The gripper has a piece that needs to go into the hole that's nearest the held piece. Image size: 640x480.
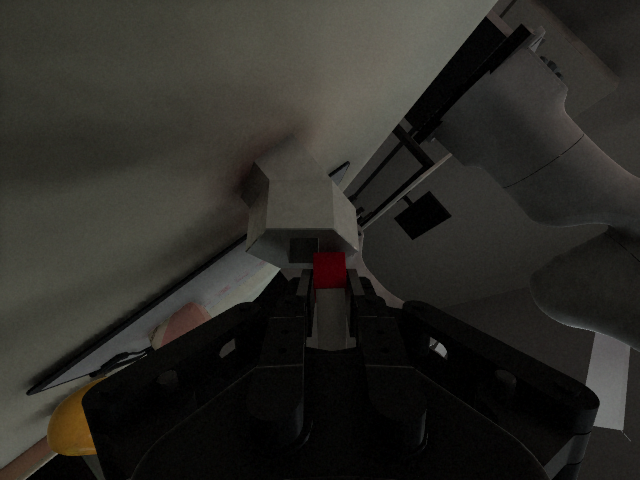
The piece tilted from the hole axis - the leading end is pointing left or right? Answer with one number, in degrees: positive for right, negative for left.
0

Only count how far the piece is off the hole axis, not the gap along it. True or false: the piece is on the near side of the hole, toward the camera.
False

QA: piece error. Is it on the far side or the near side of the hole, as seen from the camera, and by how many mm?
Far side, 11.8 mm

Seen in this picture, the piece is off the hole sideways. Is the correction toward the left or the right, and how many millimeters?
Toward the left, 15.5 mm

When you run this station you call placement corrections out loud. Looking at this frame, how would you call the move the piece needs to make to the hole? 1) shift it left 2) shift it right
1

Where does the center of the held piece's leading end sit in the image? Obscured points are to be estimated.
(328,263)

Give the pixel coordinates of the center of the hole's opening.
(302,252)

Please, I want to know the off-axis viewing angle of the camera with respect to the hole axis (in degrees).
67

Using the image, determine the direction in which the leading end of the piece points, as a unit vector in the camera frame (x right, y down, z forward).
[-0.02, -0.90, 0.43]

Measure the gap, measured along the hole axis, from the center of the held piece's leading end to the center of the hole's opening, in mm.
2.9

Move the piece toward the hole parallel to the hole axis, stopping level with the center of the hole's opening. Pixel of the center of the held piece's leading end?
(328,259)
